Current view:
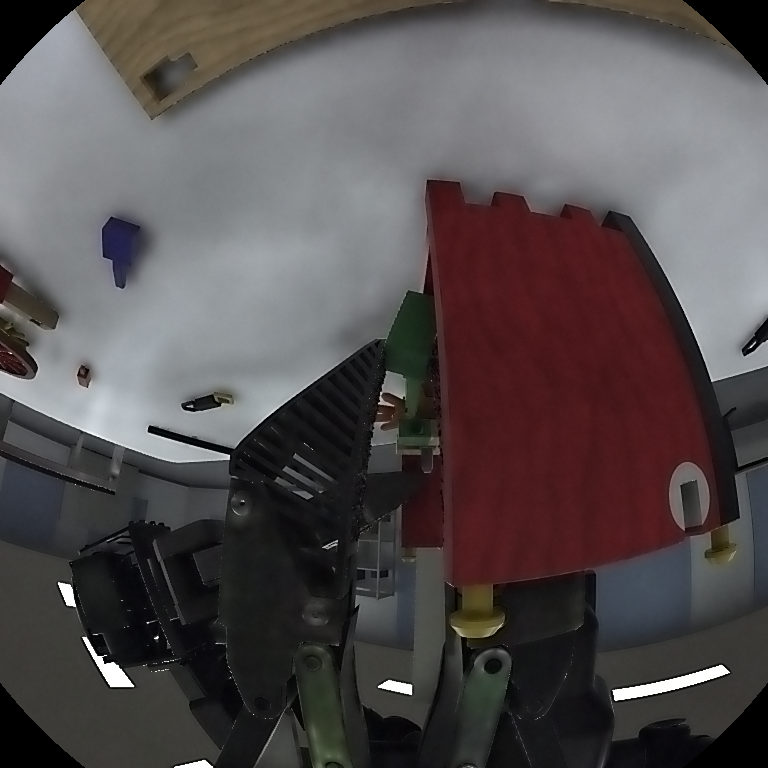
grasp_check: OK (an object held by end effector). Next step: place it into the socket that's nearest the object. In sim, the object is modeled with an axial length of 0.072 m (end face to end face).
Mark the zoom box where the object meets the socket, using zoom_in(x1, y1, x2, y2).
zoom_in(360, 350, 460, 450)
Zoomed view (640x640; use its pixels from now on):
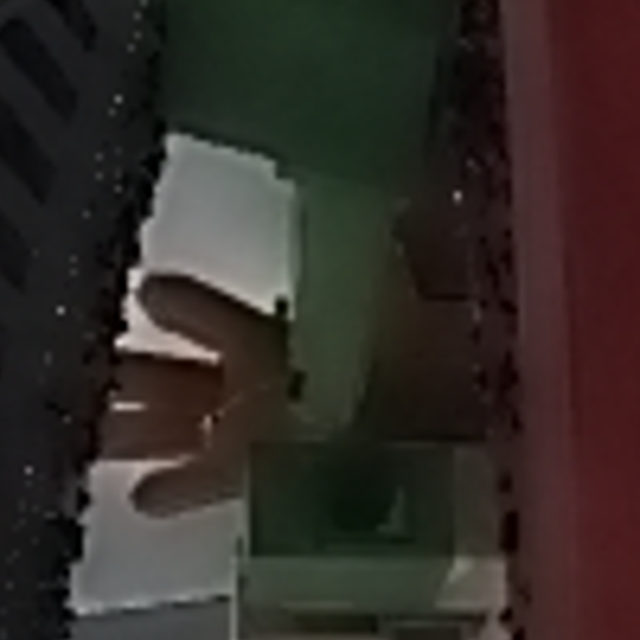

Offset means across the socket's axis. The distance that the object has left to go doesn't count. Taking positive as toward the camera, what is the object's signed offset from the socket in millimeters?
-4.6 mm

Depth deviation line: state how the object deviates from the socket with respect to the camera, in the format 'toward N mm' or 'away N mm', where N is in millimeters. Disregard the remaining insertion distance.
away 4.6 mm

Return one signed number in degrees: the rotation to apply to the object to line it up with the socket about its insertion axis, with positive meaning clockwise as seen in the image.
-16.5

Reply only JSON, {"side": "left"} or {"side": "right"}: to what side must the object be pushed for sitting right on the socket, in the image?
{"side": "right"}

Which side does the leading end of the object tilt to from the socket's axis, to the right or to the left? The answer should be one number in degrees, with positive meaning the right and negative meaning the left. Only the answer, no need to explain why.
1.5

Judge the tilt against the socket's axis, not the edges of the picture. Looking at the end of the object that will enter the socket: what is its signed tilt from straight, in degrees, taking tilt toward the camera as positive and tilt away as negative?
4.8°

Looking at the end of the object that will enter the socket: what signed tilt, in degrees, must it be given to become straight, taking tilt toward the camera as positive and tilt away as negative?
-4.8°

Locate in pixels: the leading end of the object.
x=322, y=419

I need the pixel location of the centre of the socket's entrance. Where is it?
x=366, y=500

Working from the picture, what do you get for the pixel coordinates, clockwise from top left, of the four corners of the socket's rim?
x=324, y=465, x=409, y=467, x=409, y=535, x=323, y=534

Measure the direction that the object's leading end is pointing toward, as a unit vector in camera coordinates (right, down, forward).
[0.01, 0.52, 0.85]

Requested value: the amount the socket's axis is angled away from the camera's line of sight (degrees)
19.7 deg

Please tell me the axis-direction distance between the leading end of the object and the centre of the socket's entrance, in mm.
2.1 mm

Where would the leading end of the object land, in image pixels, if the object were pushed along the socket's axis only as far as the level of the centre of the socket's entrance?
x=320, y=429

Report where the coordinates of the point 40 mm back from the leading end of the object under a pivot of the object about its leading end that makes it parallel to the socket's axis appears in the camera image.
x=369, y=158

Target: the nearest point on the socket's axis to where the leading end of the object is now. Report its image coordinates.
x=369, y=490

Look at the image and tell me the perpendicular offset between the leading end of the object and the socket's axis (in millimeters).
6.4 mm
